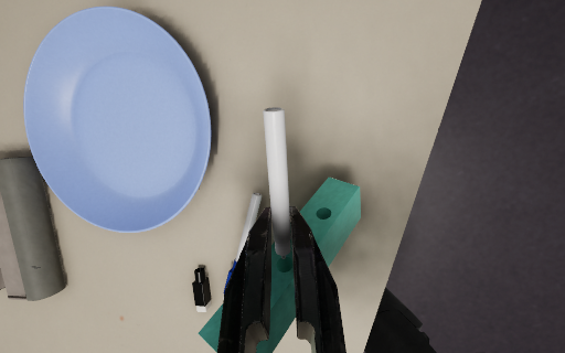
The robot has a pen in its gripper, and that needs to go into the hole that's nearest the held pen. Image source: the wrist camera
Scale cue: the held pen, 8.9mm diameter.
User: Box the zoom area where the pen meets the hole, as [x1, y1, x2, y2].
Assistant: [220, 200, 340, 320]
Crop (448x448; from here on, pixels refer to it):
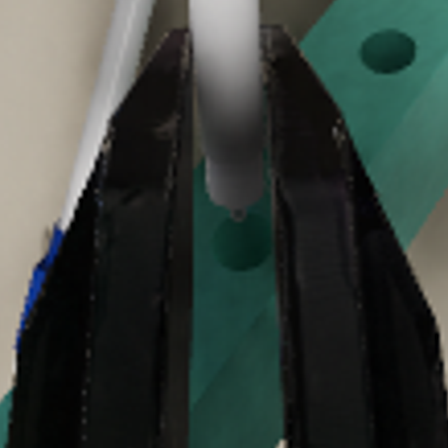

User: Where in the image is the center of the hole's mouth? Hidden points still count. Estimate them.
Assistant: [243, 241]

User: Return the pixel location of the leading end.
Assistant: [238, 219]

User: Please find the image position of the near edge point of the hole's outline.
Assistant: [253, 268]

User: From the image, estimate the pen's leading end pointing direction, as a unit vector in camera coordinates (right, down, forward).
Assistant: [0.05, 0.89, 0.45]

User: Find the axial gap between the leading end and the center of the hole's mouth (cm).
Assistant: 0.9 cm

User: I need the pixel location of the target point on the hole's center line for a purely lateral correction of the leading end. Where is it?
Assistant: [230, 207]

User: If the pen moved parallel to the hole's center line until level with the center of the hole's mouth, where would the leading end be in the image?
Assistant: [250, 253]

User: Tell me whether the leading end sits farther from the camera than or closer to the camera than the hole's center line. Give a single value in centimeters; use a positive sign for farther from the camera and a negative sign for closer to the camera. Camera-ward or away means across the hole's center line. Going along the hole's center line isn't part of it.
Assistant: -0.2

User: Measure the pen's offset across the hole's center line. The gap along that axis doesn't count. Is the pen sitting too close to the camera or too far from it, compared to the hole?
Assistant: Too close

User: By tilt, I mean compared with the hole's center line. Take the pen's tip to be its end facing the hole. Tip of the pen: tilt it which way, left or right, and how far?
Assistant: 12° to the right

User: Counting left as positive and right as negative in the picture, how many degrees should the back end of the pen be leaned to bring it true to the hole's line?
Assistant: 12°

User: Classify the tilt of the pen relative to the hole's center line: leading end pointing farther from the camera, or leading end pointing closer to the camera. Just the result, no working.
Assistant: closer

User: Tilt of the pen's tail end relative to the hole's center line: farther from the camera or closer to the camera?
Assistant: farther
